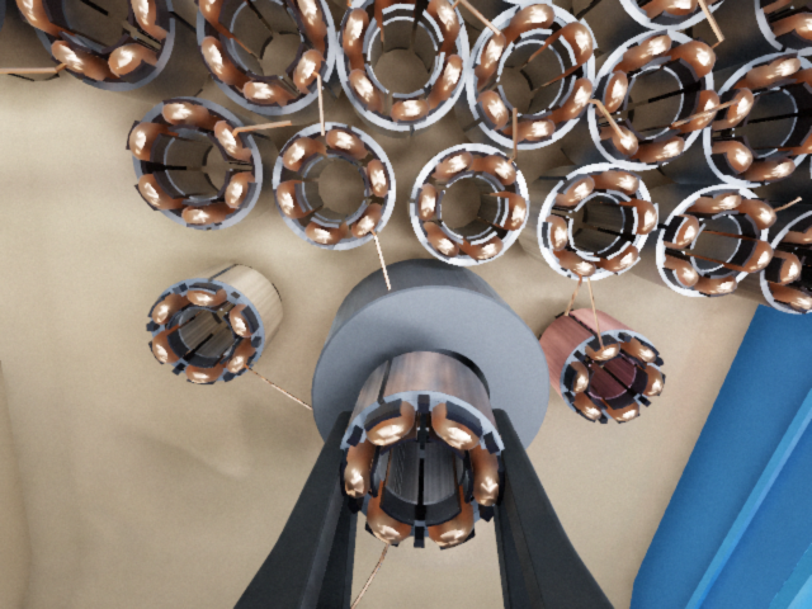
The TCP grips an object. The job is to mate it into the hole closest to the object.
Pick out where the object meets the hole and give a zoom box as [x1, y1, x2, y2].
[250, 260, 580, 590]
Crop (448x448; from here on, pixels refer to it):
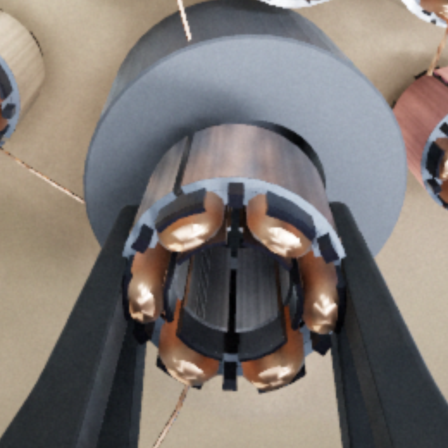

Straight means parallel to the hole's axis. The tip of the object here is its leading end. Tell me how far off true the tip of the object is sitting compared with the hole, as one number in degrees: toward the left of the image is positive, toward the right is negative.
-5°

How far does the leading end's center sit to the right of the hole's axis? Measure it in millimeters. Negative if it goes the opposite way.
-2.8

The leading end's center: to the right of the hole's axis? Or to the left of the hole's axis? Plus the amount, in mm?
left, 2.8 mm

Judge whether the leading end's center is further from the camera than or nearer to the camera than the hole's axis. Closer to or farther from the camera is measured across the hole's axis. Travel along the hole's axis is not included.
nearer

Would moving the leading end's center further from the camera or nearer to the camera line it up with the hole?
further

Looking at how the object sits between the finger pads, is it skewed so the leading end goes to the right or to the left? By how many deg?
right, 1 degree

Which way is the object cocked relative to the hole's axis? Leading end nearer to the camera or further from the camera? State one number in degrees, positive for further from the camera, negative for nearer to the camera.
5

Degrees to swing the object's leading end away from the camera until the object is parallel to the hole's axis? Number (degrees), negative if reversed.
-5

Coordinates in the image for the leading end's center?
[235, 197]

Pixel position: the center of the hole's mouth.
[247, 192]

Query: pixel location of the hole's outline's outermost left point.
[169, 205]

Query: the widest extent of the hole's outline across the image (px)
158 px

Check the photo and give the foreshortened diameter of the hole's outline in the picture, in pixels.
137 px

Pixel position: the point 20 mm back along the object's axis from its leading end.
[234, 252]

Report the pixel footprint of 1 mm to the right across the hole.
4.1

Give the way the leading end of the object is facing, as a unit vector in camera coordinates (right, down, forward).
[0.06, -0.24, 0.97]

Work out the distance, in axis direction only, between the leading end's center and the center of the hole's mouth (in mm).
12.1 mm

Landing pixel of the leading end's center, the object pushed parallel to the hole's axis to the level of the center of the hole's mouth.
[231, 168]
